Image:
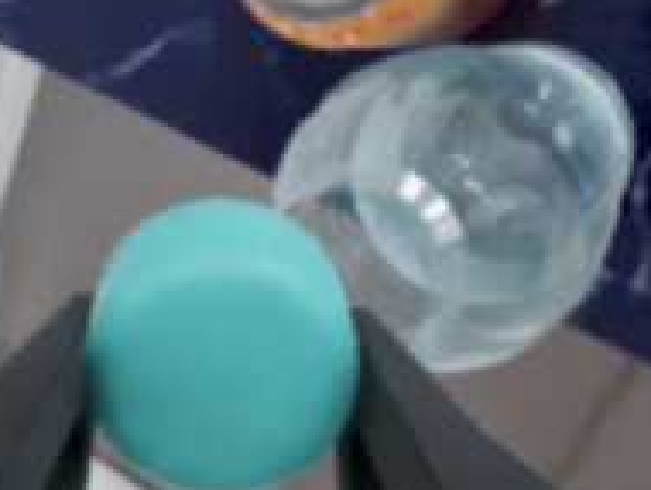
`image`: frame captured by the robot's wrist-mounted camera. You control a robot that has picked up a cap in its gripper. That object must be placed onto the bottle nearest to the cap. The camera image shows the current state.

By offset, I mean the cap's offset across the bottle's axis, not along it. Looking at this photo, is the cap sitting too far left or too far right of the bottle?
It's sitting too far left.

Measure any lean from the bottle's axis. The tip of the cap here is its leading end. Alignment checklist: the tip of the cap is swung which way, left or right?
left

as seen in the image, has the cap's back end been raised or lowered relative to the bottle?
it's been lowered.

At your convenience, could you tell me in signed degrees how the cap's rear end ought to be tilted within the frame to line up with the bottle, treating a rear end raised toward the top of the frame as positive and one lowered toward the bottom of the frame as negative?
+7°
